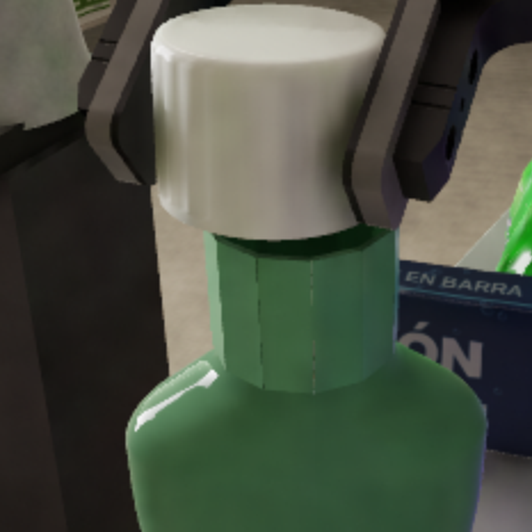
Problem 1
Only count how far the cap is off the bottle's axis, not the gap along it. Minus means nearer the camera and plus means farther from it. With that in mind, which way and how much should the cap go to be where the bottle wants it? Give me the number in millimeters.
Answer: -2.2 mm
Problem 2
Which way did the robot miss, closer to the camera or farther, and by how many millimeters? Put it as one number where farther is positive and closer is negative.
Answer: +2.2 mm
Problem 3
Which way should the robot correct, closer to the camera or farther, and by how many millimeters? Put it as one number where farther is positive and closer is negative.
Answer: -2.2 mm
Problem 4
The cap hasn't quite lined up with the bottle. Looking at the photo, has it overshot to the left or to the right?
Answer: It has overshot to the left.
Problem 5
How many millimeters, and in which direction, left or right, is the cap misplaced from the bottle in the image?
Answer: 5.6 mm, left
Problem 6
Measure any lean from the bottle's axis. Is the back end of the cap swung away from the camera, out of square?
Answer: Yes
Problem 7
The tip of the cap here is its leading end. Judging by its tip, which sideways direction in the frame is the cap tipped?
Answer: Left
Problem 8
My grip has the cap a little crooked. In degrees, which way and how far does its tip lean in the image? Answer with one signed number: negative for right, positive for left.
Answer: 2°
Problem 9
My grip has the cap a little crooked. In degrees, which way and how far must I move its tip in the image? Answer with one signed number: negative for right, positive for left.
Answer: -2°
